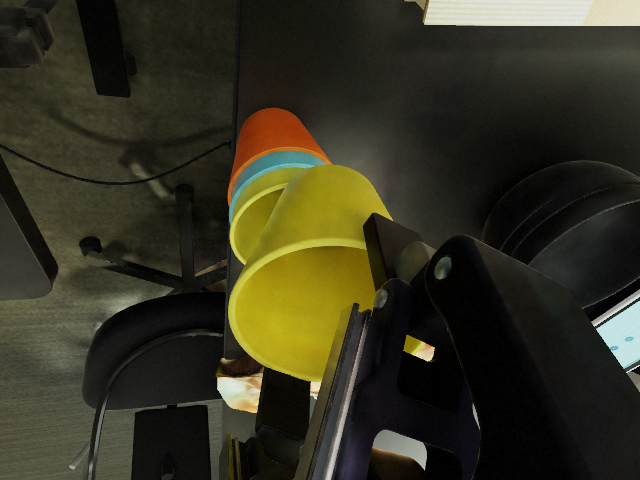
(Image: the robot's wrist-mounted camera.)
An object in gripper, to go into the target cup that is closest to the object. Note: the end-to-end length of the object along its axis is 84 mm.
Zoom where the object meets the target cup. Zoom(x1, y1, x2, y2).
zoom(120, 60, 480, 420)
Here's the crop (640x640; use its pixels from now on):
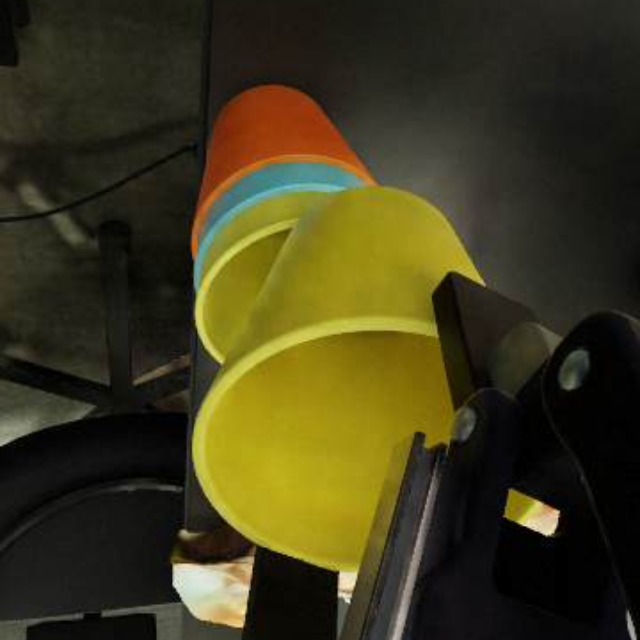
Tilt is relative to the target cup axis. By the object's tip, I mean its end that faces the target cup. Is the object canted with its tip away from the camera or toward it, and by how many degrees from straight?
Tip away from the camera, 11°
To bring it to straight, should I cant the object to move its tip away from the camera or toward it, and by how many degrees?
Tip toward the camera, 11°
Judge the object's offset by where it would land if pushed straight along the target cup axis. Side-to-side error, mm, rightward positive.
24 mm
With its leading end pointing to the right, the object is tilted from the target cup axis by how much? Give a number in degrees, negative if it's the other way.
10
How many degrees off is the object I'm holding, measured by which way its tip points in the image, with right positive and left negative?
10°
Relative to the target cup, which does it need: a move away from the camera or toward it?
away
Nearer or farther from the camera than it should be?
nearer
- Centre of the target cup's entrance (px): [310, 311]
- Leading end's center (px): [371, 264]
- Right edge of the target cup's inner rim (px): [412, 282]
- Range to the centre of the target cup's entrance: 23.1 cm
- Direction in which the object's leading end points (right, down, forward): [0.01, -0.59, 0.81]
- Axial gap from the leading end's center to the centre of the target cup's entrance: 9 mm
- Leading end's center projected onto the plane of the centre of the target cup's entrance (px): [365, 247]
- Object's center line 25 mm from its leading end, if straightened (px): [390, 318]
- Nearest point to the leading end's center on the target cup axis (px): [314, 329]
